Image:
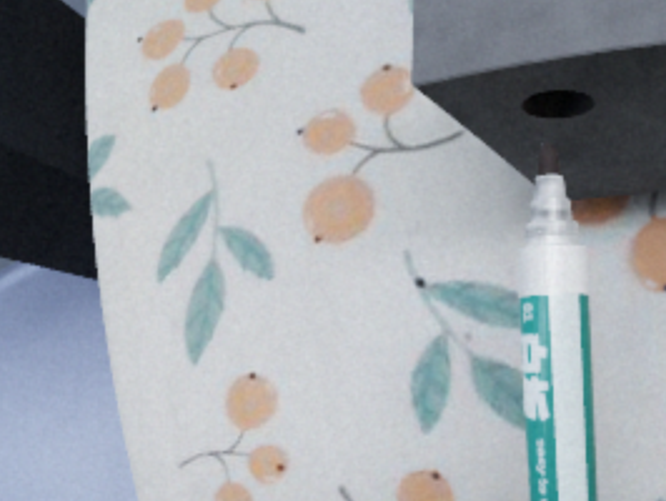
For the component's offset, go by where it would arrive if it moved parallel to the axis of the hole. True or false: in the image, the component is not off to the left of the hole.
False
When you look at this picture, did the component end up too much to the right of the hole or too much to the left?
left
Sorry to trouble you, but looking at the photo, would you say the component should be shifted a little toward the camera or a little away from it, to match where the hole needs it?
away
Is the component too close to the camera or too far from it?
Too close
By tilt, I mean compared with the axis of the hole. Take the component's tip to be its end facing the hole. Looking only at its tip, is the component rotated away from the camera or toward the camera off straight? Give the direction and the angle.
Toward the camera, 5°
